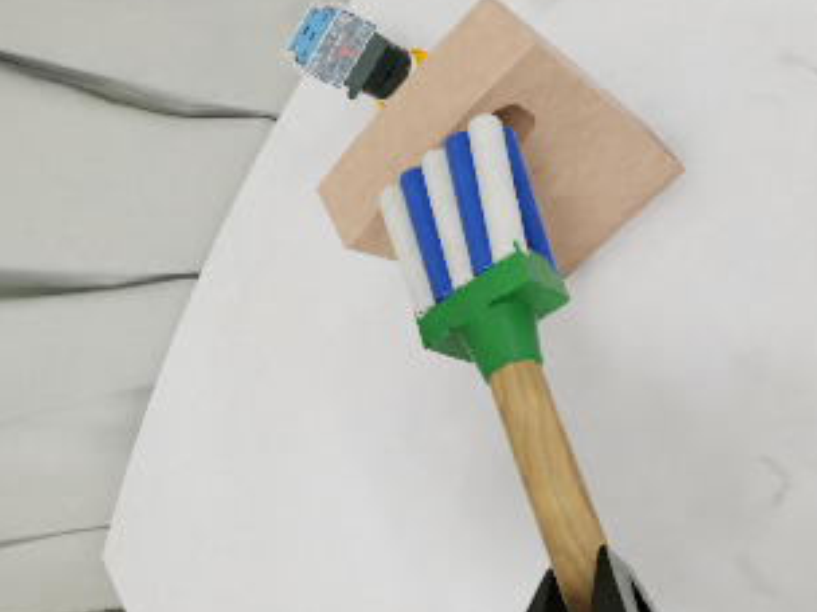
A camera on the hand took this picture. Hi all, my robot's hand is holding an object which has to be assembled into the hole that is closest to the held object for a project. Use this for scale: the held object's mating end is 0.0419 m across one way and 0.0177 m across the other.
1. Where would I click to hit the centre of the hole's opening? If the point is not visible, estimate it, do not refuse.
(477, 159)
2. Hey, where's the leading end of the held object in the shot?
(444, 164)
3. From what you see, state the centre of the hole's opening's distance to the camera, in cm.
21.8 cm
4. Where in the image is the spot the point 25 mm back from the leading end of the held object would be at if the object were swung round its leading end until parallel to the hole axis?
(484, 225)
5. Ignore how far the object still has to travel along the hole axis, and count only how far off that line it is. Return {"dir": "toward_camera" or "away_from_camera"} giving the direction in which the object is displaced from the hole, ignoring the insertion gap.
{"dir": "toward_camera"}
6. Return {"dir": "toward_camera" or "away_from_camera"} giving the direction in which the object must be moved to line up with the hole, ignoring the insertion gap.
{"dir": "away_from_camera"}
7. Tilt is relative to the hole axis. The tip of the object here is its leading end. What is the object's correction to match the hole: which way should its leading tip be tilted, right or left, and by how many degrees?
Left, 11 degrees
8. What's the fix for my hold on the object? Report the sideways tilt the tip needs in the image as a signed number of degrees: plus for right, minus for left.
-11°
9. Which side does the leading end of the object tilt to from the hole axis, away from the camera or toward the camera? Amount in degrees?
away, 2 degrees
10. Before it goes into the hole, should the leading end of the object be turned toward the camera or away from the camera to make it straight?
toward
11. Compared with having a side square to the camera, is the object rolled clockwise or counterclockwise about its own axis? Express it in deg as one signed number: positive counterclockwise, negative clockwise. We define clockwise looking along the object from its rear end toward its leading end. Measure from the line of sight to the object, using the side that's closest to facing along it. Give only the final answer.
28
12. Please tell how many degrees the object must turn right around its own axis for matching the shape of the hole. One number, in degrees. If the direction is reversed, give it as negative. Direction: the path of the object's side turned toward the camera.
-4
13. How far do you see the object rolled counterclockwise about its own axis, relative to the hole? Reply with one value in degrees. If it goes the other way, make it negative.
-4
